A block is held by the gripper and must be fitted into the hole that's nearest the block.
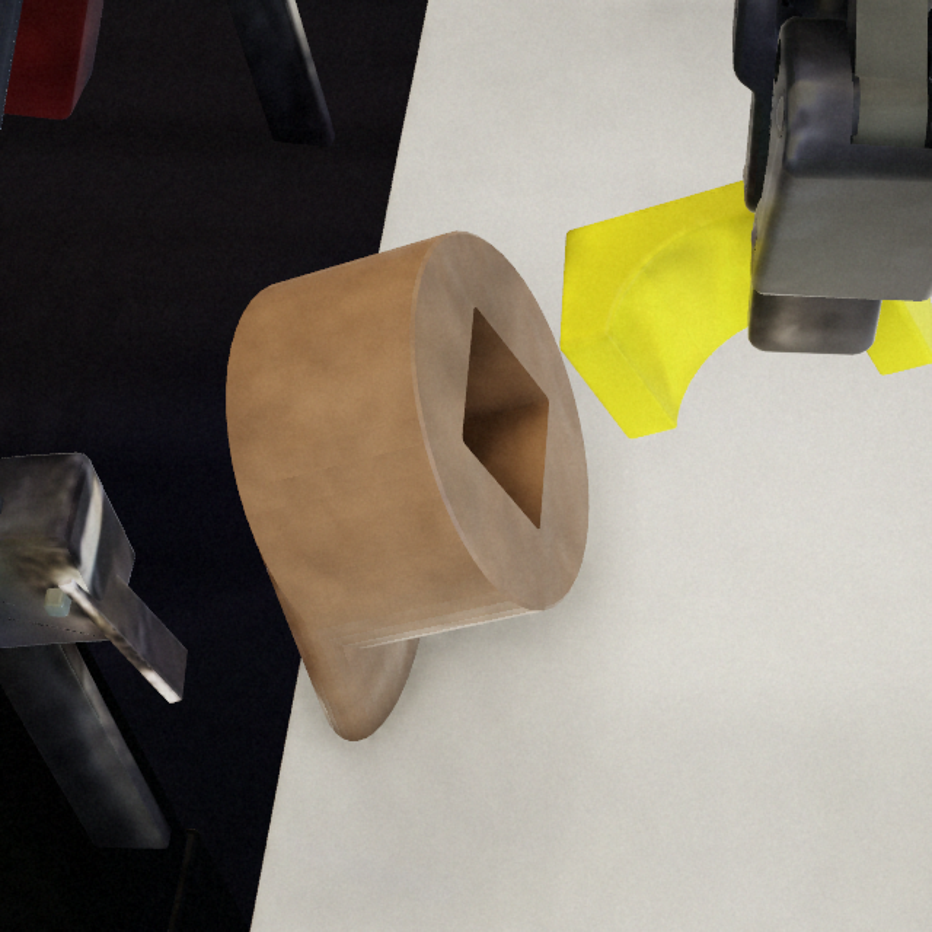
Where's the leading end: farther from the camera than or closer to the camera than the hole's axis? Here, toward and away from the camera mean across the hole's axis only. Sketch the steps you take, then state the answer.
Leading end at (595, 336), hole at (507, 418)
Gap along the axis ≈ 23.3 mm
Pushed straight in, it lands at (485, 365)
Its miss has a component of 7.9 px closer to the camera
Scale that way ≈ 2.06 px/mm
Offset = 7.9 / 2.06 = 3.8 mm
Answer: Closer
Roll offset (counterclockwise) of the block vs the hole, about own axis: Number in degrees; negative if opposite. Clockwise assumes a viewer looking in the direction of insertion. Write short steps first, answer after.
Across its leading end, its midline runs from (592, 398) to (598, 277)
Matched to the hole, that would run from (593, 399) to (597, 276)
So it's rolled about 1° clockwise
Answer: -1
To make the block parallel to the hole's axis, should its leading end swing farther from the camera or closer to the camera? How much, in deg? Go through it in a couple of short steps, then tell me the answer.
Leading end at (595, 336)
30 mm back along its center line: (744, 293)
If it were straight, that would be at (745, 296)
The difference has a component of 0.3 px closer to the camera
At about 1.59 px/mm, that's 0.3 / 1.59 = 0.2 mm
Its tail end leans asin(0.2 / 30) = 0° that way
Answer: 0°
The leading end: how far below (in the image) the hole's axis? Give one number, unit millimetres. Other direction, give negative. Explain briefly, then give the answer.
Leading end at (595, 336), hole at (507, 418)
Gap along the axis ≈ 23.3 mm
Pushed straight in, it lands at (485, 365)
Its miss has a component of 57.2 px up in the image
Scale that way ≈ 5.18 px/mm
Offset = 57.2 / 5.18 = 11.0 mm
Answer: -11.0
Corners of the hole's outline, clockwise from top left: (474, 303), (549, 399), (540, 533), (461, 440)
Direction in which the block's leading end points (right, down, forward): [-0.88, 0.23, 0.42]
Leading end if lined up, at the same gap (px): (617, 391)
